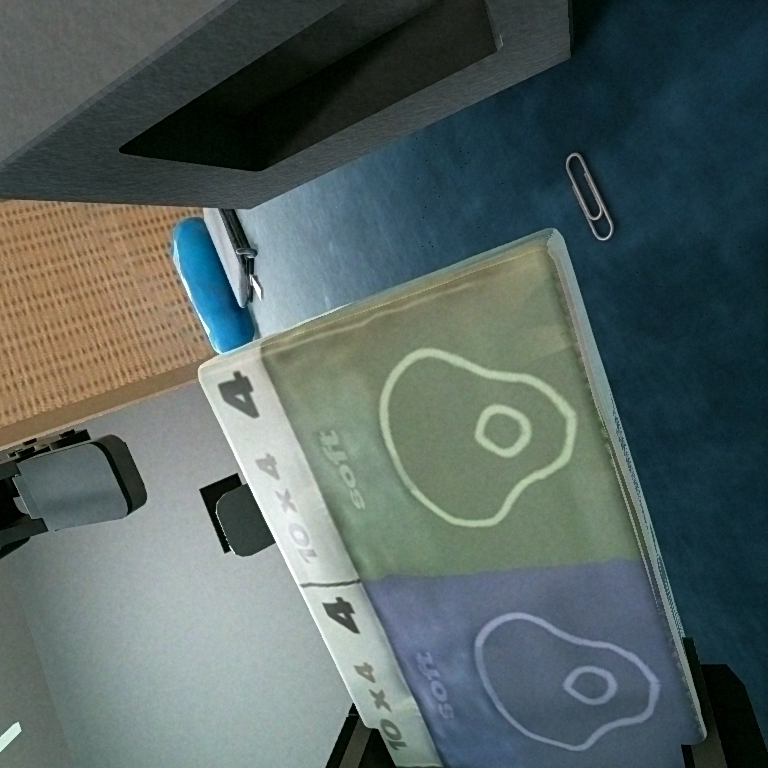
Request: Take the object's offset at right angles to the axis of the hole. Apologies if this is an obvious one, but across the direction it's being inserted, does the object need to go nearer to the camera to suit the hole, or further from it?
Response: further
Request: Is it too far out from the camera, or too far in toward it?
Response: Too far in toward the camera, 12 mm.
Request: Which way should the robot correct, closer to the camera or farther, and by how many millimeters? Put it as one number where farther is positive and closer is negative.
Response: +12 mm
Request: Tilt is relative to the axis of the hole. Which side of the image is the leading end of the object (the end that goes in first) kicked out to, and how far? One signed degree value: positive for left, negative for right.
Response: 3°
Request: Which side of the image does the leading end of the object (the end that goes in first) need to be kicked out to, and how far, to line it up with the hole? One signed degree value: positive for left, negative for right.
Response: -3°
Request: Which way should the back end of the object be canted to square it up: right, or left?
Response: It should be canted left.
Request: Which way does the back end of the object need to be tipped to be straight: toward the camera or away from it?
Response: The back end needs to be tipped toward the camera.
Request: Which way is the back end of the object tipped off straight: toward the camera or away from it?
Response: The back end is tipped away from the camera.
